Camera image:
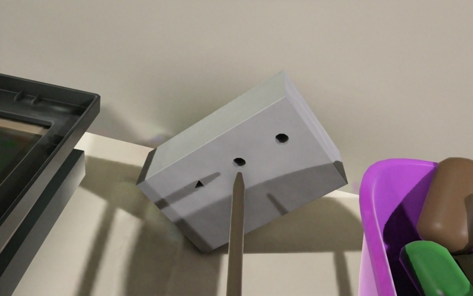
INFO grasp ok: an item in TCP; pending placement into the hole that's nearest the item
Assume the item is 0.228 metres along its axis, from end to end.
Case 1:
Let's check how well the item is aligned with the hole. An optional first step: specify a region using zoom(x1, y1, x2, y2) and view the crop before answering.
zoom(190, 140, 290, 240)
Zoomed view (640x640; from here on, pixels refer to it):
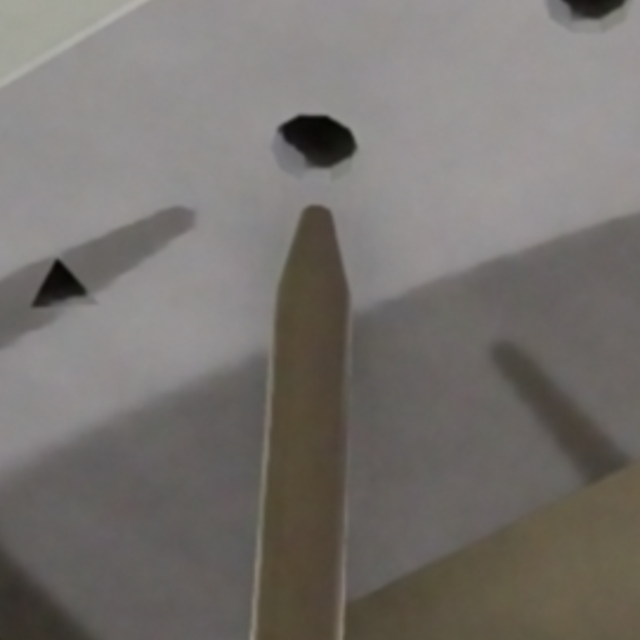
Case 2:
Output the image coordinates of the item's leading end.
(316, 217)
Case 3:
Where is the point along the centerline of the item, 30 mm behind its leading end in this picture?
(304, 515)
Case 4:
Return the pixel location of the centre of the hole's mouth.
(314, 149)
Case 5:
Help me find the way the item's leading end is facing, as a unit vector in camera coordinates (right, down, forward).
[0.03, -0.58, 0.82]
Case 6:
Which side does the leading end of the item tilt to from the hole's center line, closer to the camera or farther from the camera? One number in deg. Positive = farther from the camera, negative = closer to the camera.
-3.3
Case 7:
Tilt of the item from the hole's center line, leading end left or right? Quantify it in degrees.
Left, 1.4 deg
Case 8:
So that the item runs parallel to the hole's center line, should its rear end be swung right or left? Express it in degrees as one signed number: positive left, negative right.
1.4
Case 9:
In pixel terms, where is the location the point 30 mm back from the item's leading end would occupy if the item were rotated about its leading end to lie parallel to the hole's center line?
(294, 494)
